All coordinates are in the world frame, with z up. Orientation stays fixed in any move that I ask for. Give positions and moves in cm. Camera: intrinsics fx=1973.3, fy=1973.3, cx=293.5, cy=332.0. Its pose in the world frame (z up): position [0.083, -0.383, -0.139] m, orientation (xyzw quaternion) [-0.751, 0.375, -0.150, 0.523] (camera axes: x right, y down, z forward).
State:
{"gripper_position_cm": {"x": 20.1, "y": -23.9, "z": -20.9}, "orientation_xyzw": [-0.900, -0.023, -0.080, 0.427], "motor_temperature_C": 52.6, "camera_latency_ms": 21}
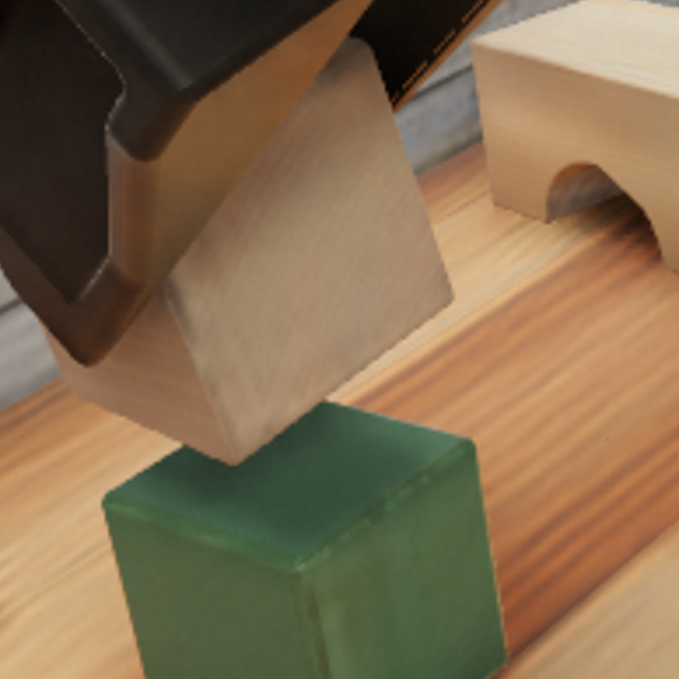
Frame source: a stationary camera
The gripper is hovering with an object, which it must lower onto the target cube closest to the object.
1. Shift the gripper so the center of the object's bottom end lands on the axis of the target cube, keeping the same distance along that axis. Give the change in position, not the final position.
{"x": 0.0, "y": 0.0, "z": 0.0}
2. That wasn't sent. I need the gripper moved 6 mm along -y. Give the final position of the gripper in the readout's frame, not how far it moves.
{"x": 20.1, "y": -24.5, "z": -20.9}
